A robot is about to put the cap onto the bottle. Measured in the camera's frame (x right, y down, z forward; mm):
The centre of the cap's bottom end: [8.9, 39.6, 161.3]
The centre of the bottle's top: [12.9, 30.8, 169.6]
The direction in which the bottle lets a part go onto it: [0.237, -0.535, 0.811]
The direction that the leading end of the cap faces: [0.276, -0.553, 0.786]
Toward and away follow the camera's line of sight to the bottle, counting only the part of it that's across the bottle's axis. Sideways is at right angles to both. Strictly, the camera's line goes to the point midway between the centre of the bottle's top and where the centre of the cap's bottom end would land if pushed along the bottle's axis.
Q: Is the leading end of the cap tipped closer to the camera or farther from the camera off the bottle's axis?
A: Closer
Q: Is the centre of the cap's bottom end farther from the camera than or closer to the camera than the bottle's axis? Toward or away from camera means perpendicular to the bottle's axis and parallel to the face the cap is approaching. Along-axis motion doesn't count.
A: Farther
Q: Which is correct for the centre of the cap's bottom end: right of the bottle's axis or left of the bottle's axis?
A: Left
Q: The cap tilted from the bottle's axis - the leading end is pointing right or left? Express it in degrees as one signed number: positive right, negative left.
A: +2
